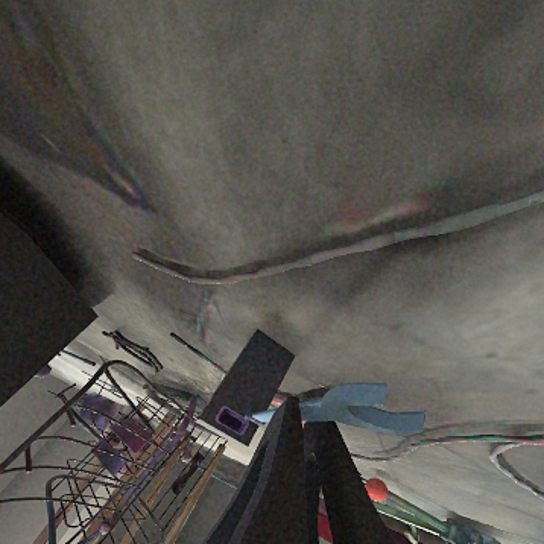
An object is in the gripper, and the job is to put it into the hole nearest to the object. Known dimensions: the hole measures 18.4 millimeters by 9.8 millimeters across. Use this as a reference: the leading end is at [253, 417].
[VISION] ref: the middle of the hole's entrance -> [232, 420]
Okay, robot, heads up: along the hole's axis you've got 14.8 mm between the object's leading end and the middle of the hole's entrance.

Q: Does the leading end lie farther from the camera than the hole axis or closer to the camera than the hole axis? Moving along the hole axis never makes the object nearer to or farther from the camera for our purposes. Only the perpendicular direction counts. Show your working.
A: Leading end at [253, 417], hole at [232, 420]
Gap along the axis ≈ 14.8 mm
Pushed straight in, it lands at [246, 419]
Its miss has a component of 13.9 px farther from the camera
Scale that way ≈ 1.44 px/mm
Offset = 13.9 / 1.44 = 9.7 mm
So: Farther
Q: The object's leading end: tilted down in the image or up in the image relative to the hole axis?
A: Up
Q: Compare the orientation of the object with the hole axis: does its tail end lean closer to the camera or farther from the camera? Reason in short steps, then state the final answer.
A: Leading end at [253, 417]
50 mm back along its center line: [277, 415]
If it were straight, that would be at [286, 408]
The difference has a component of 10.9 px closer to the camera
At about 1.95 px/mm, that's 10.9 / 1.95 = 5.6 mm
Its tail end leans asin(5.6 / 50) = 6° that way, so its leading end points farther from the camera
So: Closer
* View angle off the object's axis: 12 degrees
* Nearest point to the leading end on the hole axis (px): [238, 418]
